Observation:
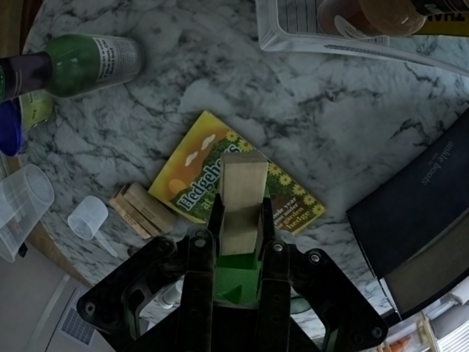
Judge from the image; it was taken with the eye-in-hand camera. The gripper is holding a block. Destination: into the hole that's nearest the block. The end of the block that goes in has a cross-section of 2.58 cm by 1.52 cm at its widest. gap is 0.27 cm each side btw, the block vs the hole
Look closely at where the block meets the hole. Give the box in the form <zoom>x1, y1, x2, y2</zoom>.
<zoom>130, 140, 330, 340</zoom>
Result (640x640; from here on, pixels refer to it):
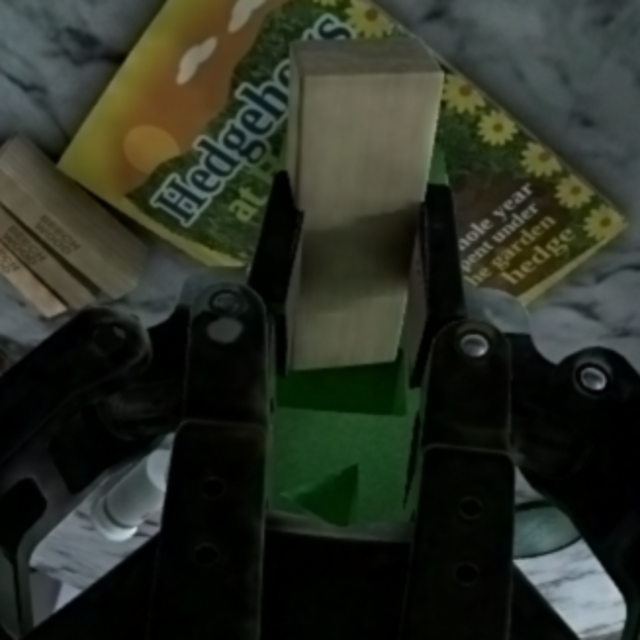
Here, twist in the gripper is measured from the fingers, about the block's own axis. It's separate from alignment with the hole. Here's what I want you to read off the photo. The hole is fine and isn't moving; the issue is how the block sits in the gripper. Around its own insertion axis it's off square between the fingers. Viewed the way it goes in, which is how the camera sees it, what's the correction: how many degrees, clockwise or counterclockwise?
13 degrees clockwise
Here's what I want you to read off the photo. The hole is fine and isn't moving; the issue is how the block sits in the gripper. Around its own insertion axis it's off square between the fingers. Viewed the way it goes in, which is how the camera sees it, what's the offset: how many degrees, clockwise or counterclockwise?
13 degrees counterclockwise
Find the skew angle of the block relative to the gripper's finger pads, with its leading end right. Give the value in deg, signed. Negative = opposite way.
1
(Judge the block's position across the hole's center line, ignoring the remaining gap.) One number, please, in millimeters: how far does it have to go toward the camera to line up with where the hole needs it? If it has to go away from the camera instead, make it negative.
+9.6 mm
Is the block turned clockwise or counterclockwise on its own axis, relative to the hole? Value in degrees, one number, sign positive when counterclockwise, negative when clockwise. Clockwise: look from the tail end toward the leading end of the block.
12
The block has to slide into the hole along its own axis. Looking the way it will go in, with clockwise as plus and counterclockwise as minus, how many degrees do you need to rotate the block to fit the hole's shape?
+12°
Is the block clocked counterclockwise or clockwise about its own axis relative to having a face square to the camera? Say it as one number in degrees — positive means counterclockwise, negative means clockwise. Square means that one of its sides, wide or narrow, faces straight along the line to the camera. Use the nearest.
12
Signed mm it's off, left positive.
0.7 mm
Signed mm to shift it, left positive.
-0.7 mm
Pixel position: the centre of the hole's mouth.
[338, 377]
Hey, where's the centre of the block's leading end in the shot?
[338, 345]
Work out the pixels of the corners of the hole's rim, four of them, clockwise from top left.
[275, 339], [404, 348], [406, 416], [265, 406]
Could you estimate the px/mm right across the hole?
4.3
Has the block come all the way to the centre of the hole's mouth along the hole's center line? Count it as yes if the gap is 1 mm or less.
yes
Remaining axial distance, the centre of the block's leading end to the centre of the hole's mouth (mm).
0.5 mm
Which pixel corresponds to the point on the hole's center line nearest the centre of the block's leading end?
[338, 375]
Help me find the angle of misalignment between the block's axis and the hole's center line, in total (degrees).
1
